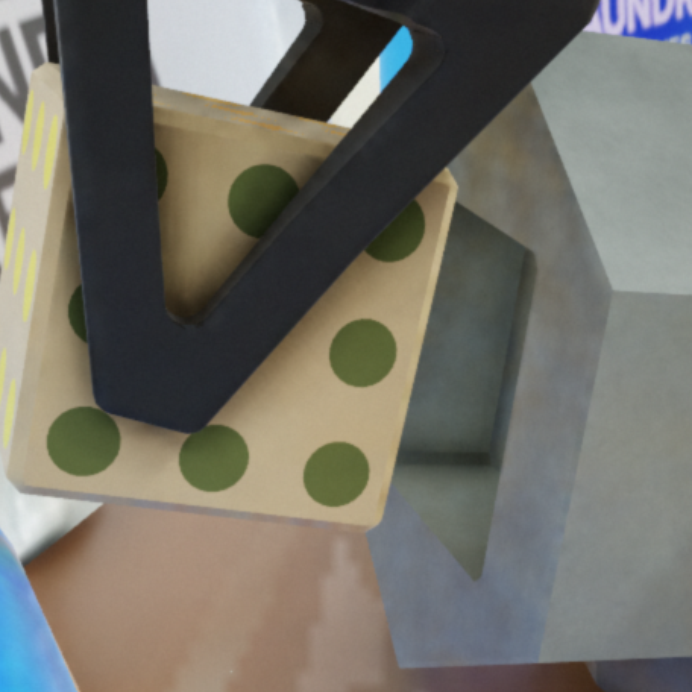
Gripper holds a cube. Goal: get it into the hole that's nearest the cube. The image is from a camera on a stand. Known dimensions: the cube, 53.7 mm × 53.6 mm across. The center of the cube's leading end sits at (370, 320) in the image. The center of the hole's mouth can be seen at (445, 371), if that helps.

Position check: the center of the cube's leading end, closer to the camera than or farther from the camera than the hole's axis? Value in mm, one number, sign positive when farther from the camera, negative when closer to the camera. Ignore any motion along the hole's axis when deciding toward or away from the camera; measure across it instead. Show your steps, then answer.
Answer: Leading end at (370, 320), hole at (445, 371)
Gap along the axis ≈ 19.4 mm
Pushed straight in, it lands at (483, 325)
Its miss has a component of 36.2 px closer to the camera
Scale that way ≈ 2.4 px/mm
Offset = 36.2 / 2.4 = 15.1 mm
Final answer: -15.1
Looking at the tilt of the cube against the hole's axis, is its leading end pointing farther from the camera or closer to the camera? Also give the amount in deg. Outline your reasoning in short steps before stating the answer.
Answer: If it were straight, the cube would be seen about 70° from end-on
It's seen about 72° from end-on
Its tail end leans 72 - 70 = 2° farther from the camera, so its leading end points closer to the camera
Final answer: closer, 2°
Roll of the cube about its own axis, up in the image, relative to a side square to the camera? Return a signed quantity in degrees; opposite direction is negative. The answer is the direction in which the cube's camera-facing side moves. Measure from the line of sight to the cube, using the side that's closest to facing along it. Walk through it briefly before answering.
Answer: Across its leading end, its midline runs from (335, 478) to (407, 152)
Square to the camera, that would run from (343, 485) to (397, 151)
So it's rolled about 10° down in the image
Final answer: -10
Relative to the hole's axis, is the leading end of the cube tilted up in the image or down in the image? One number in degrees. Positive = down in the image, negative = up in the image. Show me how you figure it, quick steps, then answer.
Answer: Leading end at (370, 320)
50 mm back along its center line: (45, 264)
If it were straight, that would be at (43, 304)
The difference has a component of 40.1 px up in the image
At about 7.01 px/mm, that's 40.1 / 7.01 = 5.7 mm
Its tail end leans asin(5.7 / 50) = 7° that way, so its leading end points down in the image
Final answer: 7
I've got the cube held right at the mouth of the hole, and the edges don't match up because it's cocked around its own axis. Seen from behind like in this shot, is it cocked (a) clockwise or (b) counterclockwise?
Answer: b
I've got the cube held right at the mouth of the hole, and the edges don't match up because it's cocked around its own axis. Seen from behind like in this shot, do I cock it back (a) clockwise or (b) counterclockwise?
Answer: a
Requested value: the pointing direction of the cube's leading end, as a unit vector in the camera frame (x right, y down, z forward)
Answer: [0.92, 0.11, 0.37]
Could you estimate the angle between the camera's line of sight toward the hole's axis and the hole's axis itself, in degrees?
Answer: 67°
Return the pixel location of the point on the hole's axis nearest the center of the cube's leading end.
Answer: (337, 367)
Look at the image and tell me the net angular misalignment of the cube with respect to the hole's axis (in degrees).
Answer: 7°
